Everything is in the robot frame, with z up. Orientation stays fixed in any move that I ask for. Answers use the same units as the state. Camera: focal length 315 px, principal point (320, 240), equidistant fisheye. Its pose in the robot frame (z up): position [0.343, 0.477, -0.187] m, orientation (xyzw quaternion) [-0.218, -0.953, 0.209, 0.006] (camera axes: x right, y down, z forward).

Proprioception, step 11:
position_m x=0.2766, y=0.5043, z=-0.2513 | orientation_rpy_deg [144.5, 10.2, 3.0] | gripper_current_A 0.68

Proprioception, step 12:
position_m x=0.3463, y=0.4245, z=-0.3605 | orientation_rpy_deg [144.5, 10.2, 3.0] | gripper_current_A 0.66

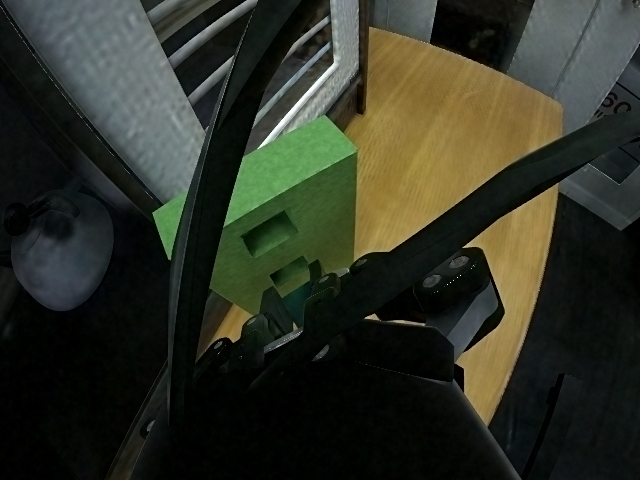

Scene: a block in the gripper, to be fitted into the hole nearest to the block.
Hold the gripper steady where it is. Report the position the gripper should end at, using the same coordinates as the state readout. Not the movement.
x=0.3463, y=0.4245, z=-0.3605
